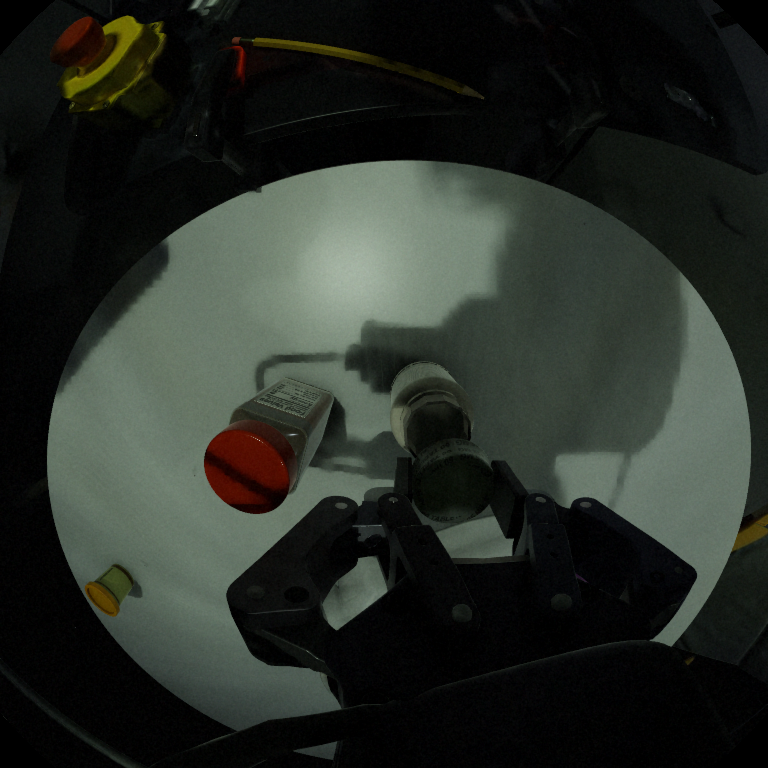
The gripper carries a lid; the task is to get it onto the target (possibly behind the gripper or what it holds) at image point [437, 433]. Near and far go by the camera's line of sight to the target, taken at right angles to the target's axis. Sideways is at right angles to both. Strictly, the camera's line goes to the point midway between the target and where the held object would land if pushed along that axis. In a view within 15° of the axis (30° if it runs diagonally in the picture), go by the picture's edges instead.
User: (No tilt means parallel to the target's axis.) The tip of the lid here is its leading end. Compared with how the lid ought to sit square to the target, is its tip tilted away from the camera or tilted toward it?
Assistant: Toward it
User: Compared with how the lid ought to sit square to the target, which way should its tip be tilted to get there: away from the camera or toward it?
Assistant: Away from the camera
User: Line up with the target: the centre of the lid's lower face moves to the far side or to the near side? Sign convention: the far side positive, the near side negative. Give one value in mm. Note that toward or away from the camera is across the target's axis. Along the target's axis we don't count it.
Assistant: -19.7
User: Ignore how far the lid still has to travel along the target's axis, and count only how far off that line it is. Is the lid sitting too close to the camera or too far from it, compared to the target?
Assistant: Too far
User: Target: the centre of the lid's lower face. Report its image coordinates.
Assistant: (450,474)
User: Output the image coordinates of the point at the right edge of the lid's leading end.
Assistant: (489,461)
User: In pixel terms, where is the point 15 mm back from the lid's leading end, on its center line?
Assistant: (455,491)
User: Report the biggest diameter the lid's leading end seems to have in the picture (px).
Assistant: 81 px
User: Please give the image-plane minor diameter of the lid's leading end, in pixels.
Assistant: 66 px
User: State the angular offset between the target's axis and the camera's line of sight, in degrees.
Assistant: 22°
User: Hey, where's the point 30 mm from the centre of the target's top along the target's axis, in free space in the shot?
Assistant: (447,459)
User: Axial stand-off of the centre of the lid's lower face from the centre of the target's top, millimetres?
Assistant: 7.1 mm
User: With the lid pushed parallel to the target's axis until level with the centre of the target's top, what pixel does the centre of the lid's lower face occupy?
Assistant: (448,468)
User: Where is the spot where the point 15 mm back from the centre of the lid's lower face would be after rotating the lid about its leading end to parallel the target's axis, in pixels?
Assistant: (455,489)
